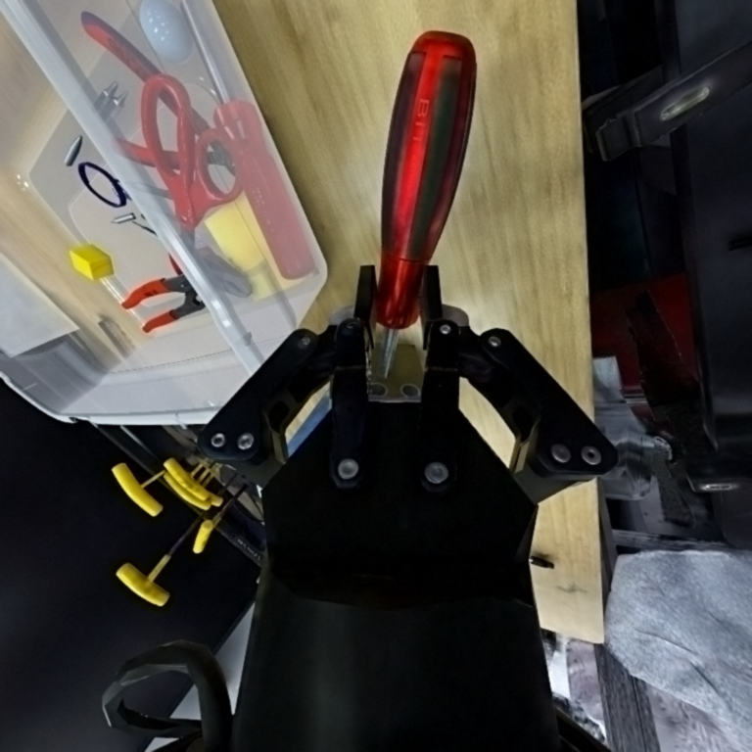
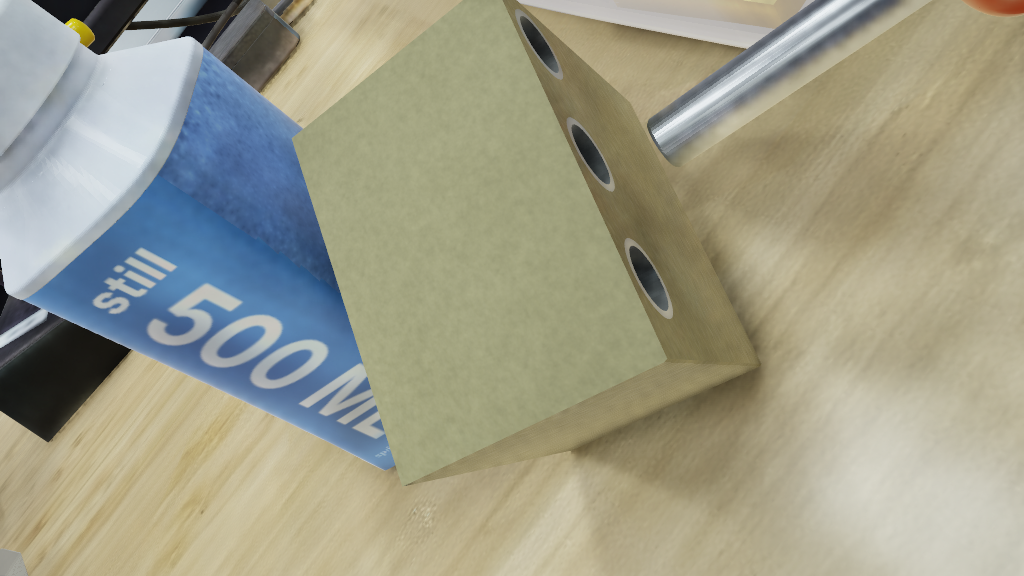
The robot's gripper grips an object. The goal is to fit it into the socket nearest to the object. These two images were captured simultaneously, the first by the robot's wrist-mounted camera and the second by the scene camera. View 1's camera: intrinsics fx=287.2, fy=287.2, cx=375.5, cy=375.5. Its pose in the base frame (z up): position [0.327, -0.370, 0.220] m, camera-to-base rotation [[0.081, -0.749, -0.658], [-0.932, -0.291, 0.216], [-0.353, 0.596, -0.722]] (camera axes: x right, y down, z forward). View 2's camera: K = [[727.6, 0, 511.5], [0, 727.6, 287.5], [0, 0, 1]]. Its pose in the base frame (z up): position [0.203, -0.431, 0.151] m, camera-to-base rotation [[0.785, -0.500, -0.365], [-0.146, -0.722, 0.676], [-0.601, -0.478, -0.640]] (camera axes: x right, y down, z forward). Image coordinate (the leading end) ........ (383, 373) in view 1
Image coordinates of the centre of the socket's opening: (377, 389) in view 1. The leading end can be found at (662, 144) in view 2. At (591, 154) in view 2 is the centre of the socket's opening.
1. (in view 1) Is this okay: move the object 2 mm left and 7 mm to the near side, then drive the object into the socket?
Not yet. Tilt the object's rear end 4° to the far side, pivoting on its leading end. Then make that move, and guide it straight in.
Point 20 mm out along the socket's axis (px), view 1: (381, 369)
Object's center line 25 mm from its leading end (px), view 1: (387, 348)
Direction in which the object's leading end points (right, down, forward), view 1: [-0.11, 0.68, 0.72]
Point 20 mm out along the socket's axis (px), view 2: (691, 90)
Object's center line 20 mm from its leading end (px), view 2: (763, 75)
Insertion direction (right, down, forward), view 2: [-0.79, 0.46, 0.40]
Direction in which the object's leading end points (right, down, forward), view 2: [-0.74, 0.49, 0.45]
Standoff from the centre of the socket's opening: 11 mm
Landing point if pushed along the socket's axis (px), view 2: (610, 176)
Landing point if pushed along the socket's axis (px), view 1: (380, 384)
